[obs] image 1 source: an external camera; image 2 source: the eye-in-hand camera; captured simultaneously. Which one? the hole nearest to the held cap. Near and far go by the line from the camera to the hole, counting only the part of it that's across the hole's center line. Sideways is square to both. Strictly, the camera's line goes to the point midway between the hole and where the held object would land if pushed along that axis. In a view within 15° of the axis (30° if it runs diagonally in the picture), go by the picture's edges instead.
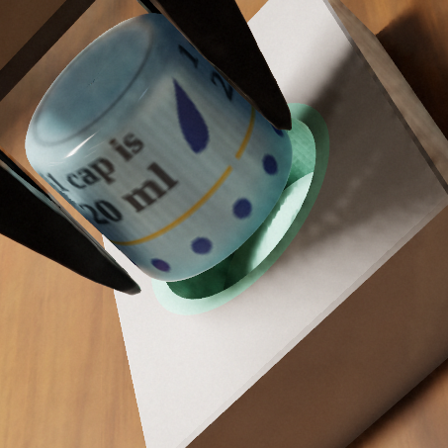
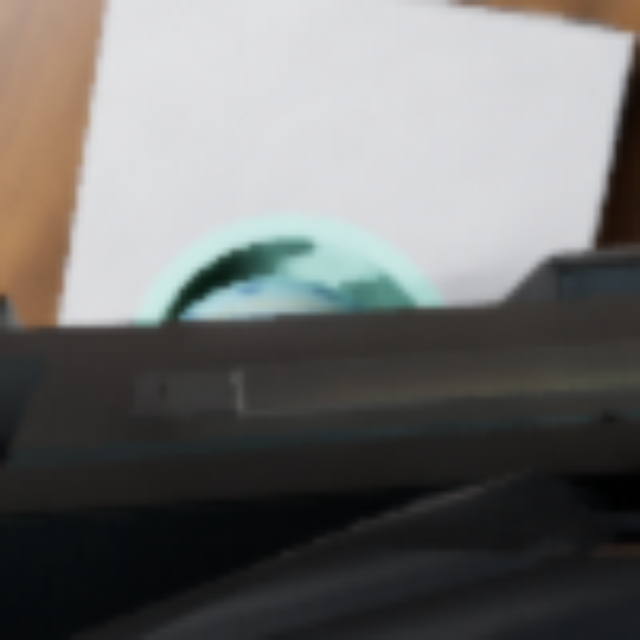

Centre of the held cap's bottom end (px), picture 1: (217, 204)
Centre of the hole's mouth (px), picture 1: (236, 206)
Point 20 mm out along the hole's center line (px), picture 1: (149, 140)
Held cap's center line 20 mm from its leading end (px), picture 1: (136, 126)
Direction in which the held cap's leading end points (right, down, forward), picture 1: [0.57, 0.53, 0.63]
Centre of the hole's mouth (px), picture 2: (293, 382)
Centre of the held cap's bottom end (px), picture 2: (280, 409)
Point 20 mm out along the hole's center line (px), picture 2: (280, 444)
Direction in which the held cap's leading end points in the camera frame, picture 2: [0.01, -0.10, 1.00]
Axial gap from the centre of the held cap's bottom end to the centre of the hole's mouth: 4.1 mm
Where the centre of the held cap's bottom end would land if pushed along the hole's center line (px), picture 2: (282, 397)
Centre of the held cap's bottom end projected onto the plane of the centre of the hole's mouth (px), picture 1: (234, 217)
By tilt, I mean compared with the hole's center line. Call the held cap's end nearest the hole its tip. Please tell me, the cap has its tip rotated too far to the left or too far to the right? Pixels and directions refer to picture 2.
Too far to the left.
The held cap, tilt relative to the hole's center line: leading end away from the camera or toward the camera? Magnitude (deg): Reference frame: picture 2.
Away, 1.4°
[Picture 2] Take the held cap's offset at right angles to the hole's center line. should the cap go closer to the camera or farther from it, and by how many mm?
closer to the camera, 2.2 mm
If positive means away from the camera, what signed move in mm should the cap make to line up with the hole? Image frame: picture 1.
+1.8 mm
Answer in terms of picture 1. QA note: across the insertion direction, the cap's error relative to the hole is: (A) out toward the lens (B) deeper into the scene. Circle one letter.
A
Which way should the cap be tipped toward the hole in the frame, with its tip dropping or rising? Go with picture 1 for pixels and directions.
rising
